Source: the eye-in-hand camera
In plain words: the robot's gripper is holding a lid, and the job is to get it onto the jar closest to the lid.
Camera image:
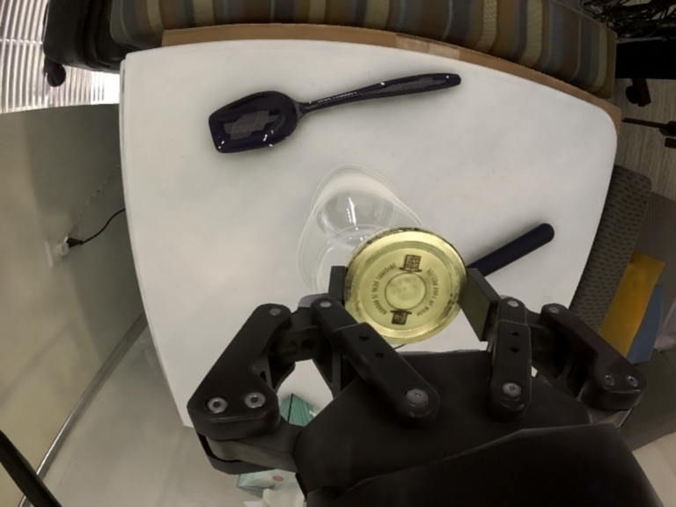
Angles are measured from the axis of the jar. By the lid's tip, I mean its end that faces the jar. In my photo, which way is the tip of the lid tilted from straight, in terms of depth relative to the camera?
Away from the camera
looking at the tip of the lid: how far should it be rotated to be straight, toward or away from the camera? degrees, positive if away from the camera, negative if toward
-3°
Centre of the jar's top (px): (366, 285)
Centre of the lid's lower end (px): (403, 283)
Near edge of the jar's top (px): (352, 236)
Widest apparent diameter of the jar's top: 107 px
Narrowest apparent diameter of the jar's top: 92 px
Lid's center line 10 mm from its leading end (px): (406, 292)
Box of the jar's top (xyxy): [312, 234, 419, 328]
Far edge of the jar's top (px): (378, 327)
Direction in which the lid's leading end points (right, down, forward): [0.03, -0.36, 0.93]
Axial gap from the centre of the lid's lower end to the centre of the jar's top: 6.6 mm
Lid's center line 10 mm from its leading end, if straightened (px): (406, 293)
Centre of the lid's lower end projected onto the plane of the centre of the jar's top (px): (401, 277)
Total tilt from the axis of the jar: 3°
